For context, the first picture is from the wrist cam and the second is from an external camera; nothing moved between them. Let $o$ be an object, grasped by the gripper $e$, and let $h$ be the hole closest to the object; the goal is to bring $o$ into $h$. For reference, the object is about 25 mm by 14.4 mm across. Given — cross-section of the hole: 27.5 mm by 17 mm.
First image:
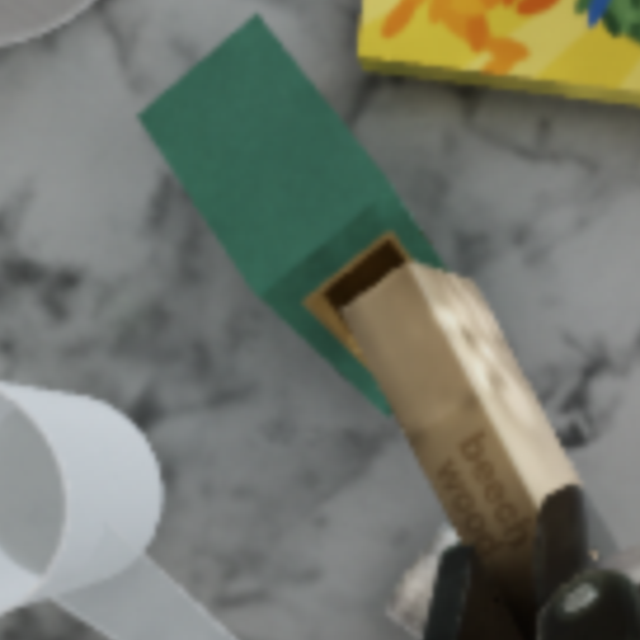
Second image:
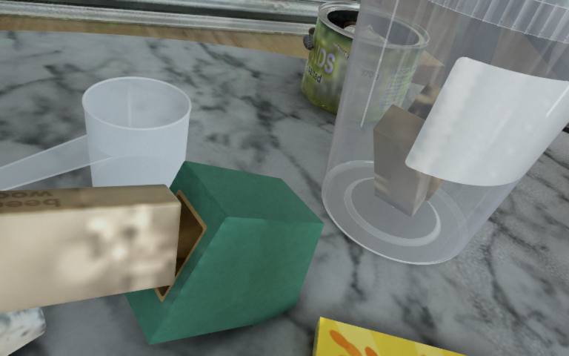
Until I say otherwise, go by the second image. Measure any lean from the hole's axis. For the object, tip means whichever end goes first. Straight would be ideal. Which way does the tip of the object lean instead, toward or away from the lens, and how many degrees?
Toward the lens, 19°
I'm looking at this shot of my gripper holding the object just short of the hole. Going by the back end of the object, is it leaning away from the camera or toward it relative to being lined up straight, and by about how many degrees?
Away from the camera, 19°
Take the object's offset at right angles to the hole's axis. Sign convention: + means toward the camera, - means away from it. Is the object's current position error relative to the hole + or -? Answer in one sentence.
The error is +.
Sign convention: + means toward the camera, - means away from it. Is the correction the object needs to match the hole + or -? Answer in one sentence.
The correction is -.
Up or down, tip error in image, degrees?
Up 7°
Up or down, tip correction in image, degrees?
Down 7°
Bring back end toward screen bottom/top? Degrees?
Toward screen top, 7°
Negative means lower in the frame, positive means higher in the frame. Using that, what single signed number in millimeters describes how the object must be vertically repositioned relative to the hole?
-3.4 mm
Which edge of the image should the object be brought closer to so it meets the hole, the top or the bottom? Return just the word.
bottom
